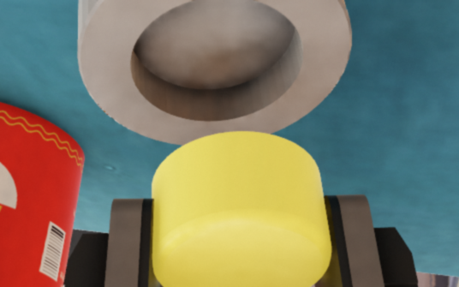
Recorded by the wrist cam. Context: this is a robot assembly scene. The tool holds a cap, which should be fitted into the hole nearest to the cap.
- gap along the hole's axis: 32.0 mm
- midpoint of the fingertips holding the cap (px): [240, 252]
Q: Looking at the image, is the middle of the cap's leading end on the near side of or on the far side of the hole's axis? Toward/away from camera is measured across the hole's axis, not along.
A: near side
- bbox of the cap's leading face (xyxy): [151, 130, 320, 234]
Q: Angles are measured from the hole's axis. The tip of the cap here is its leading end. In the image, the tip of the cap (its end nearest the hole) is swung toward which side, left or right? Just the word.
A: right
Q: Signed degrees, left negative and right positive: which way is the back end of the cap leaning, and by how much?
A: -3°
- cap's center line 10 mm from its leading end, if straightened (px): [243, 235]
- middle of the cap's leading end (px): [236, 188]
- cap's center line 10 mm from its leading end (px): [240, 233]
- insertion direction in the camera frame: [-0.13, -0.85, 0.51]
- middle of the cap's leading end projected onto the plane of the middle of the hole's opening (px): [218, 61]
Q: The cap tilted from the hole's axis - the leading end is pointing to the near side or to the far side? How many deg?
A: far side, 5 deg
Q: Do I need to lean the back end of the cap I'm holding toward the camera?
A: No.
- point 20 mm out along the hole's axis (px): [228, 141]
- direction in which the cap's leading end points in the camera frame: [-0.07, -0.81, 0.59]
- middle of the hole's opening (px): [218, 66]
